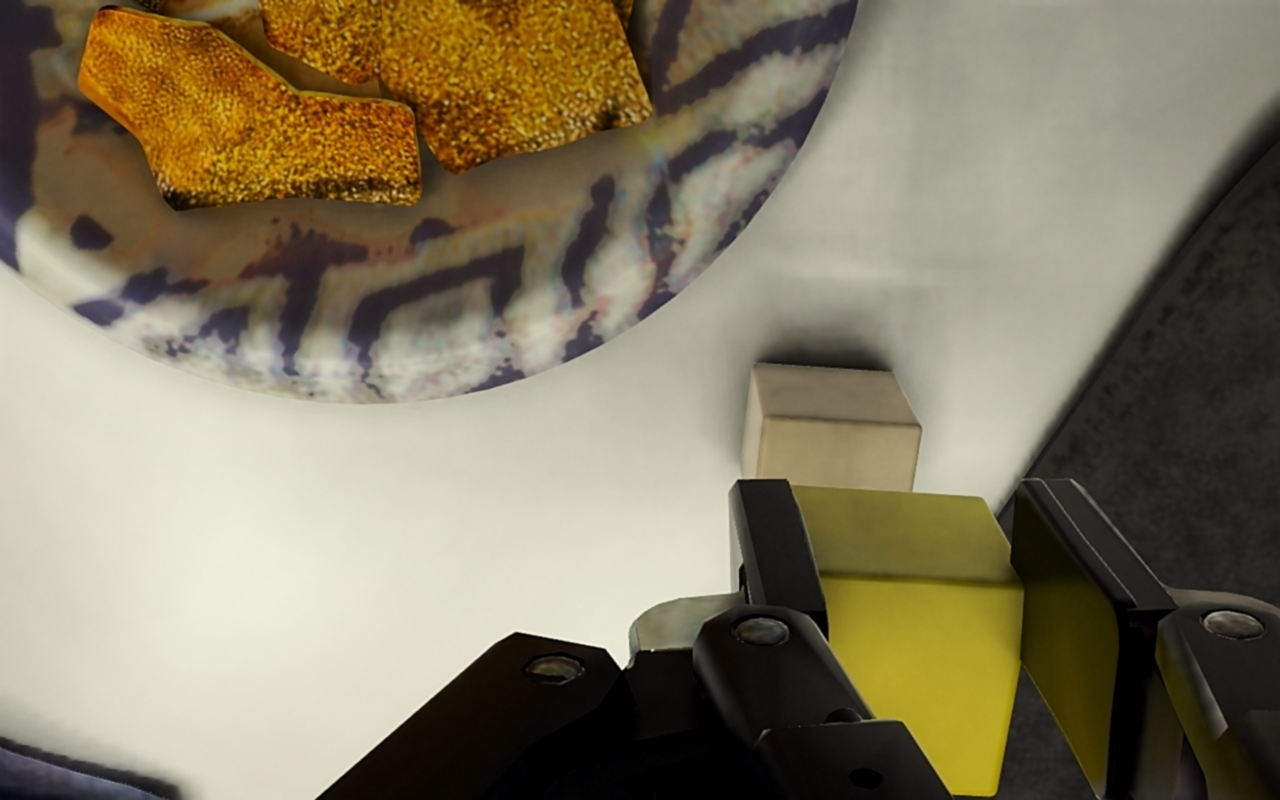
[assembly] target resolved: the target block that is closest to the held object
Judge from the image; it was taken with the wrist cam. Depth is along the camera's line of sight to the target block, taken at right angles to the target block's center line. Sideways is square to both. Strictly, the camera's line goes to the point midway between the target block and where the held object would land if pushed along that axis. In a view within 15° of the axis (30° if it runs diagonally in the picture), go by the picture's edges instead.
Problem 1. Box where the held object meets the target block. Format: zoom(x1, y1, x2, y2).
zoom(540, 240, 1010, 710)
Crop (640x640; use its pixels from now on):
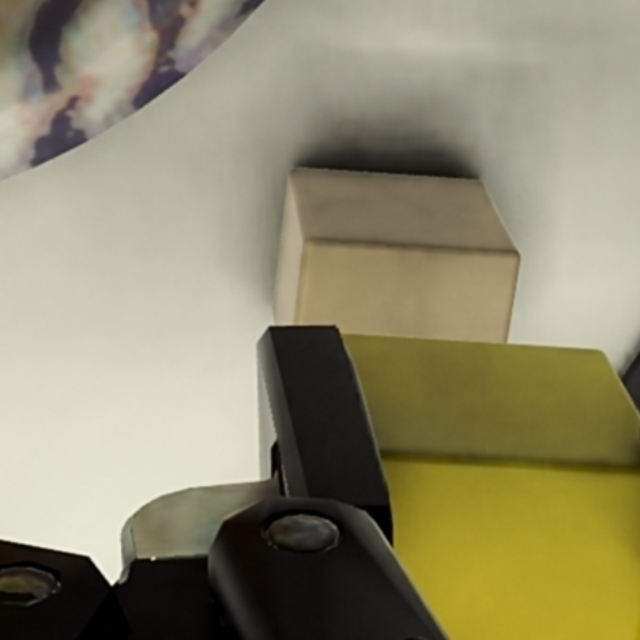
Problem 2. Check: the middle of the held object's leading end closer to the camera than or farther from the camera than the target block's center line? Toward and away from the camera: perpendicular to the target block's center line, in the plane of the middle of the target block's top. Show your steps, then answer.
Leading end at (440, 469), target block at (402, 328)
Gap along the axis ≈ 42.8 mm
Pushed straight on, it lands at (378, 310)
Its miss has a component of 25.6 px closer to the camera
Scale that way ≈ 7.45 px/mm
Offset = 25.6 / 7.45 = 3.4 mm
Final answer: Closer
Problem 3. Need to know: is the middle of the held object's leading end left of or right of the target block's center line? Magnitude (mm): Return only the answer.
1.9 mm left
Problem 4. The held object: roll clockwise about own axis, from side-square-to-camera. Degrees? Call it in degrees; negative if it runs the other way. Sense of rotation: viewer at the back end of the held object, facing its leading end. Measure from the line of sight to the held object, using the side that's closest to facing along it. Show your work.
Across its leading end, its midline runs from (295, 460) to (583, 478)
Square to the camera, that would run from (303, 520) to (578, 418)
So it's rolled about 27° clockwise
Final answer: +27
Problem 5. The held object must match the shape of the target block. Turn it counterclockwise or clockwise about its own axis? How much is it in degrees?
0°
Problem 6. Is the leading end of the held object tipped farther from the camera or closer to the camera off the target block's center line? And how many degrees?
1° farther
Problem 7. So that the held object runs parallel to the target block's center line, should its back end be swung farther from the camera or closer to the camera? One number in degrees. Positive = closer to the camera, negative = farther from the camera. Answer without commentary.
-1
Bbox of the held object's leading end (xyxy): [280, 327, 605, 604]
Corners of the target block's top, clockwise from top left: (303, 238), (524, 253), (498, 416), (283, 402)
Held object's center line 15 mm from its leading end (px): (467, 539)
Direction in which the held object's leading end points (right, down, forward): [-0.02, -0.31, 0.95]
